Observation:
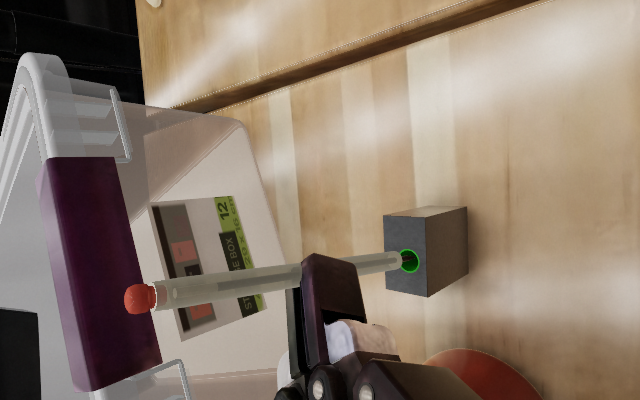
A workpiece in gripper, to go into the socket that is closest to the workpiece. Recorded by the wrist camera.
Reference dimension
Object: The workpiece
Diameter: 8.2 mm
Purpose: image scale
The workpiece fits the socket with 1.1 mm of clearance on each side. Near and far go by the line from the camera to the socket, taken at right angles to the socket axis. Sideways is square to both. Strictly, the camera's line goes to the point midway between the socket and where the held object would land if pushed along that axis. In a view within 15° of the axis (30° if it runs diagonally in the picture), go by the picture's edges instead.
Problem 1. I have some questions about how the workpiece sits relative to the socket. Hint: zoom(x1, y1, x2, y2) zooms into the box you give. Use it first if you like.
zoom(370, 210, 470, 310)
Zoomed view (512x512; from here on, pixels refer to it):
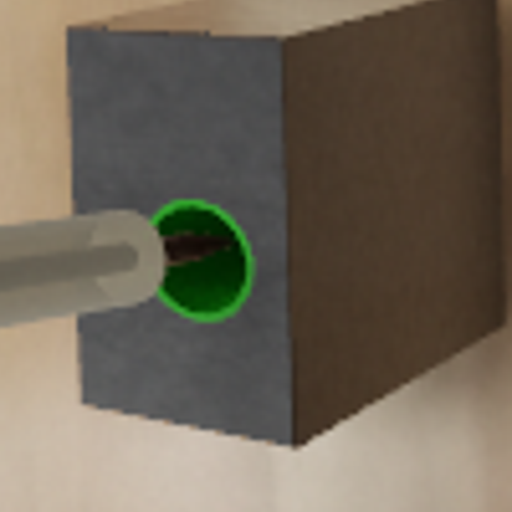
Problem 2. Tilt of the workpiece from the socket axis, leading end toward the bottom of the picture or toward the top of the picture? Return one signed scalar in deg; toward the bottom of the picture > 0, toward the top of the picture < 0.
8
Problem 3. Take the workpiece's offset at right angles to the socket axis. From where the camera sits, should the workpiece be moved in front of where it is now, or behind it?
behind
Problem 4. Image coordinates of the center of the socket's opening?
(197, 260)
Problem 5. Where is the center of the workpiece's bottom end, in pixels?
(230, 241)
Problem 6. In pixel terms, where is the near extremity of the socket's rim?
(241, 242)
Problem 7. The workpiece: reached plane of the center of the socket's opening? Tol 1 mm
Yes
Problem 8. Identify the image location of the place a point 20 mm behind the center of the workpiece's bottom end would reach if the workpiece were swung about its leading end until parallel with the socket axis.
(114, 288)
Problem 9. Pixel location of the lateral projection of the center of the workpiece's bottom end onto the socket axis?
(193, 261)
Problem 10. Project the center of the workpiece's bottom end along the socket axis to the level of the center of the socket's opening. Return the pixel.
(233, 240)
